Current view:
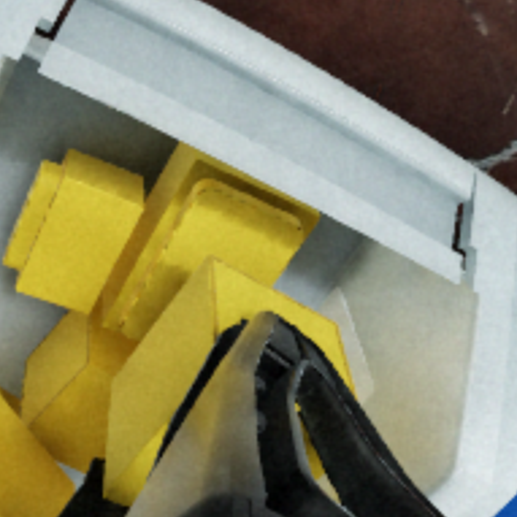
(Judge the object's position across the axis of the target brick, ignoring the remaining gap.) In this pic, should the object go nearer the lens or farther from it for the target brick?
Nearer

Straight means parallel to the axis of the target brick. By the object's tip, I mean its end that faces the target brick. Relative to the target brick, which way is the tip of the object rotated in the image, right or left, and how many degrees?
Right, 4 degrees

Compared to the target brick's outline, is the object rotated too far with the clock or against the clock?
with
